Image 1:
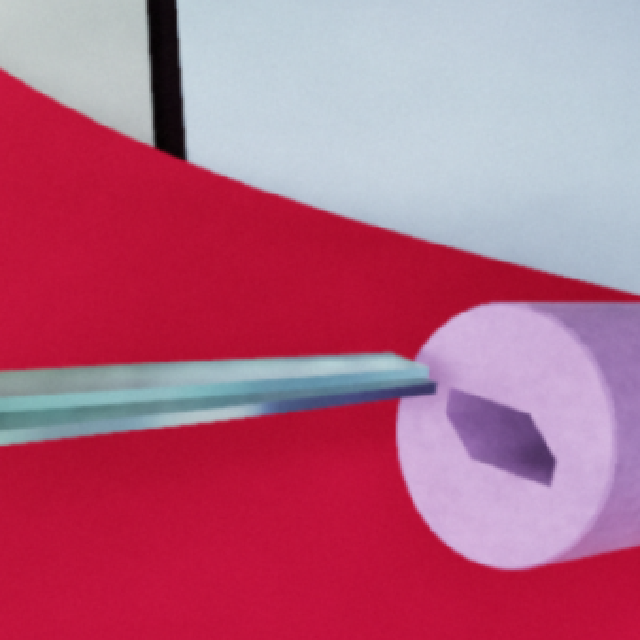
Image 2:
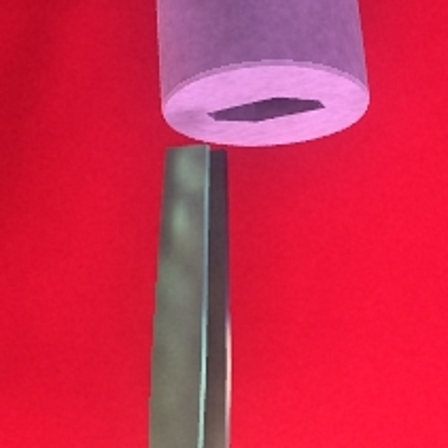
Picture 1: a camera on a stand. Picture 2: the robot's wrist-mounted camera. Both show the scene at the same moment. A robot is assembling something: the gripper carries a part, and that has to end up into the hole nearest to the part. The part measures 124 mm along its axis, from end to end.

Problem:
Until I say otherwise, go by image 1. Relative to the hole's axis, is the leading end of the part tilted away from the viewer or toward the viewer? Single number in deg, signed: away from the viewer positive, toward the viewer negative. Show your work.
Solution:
Leading end at [415, 372]
30 mm back along its center line: [119, 396]
If it were straight, that would be at [157, 384]
The difference has a component of 41.4 px away from the viewer
At about 9.54 px/mm, that's 41.4 / 9.54 = 4.3 mm
Its tail end leans asin(4.3 / 30) = 8° that way, so its leading end points toward the viewer
Answer: -8

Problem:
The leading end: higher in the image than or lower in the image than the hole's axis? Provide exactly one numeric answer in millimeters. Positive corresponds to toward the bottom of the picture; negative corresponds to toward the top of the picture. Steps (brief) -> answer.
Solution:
Leading end at [415, 372], hole at [499, 436]
Gap along the axis ≈ 4.4 mm
Pushed straight in, it lands at [446, 371]
Its miss has a component of 68.8 px toward the top of the picture
Scale that way ≈ 11.52 px/mm
Offset = 68.8 / 11.52 = 6.0 mm
Answer: -6.0

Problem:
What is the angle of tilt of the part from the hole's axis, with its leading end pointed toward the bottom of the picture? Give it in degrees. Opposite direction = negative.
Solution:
-1

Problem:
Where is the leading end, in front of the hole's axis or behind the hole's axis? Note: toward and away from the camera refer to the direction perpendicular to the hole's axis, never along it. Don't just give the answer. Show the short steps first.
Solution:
Image 1: leading end at [415, 372], hole at [499, 436]
Image 2: leading end at [196, 146], hole at [266, 109]
Let g be the gap along the axis, d the offset away from image 1's camera, and s the offset downward in image 1
s ≈ -6.0 mm
In image 1 it looks 6.7 mm out along the axis: 0.58 g + 0.81 d + 0.03 s = 6.7
In image 2 it looks 3.6 mm out along the axis: 0.91 g + 0.27 d + 0.31 s = 3.6
Solving: g = 4.4 mm, d = 5.3 mm
Answer: behind
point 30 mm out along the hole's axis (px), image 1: [258, 460]
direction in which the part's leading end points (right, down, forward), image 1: [0.69, -0.05, 0.72]
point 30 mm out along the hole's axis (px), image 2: [284, 366]
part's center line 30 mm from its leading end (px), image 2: [188, 411]
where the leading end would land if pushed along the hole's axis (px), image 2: [194, 111]

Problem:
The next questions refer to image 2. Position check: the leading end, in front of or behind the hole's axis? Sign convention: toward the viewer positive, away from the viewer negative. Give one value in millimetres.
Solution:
0.7
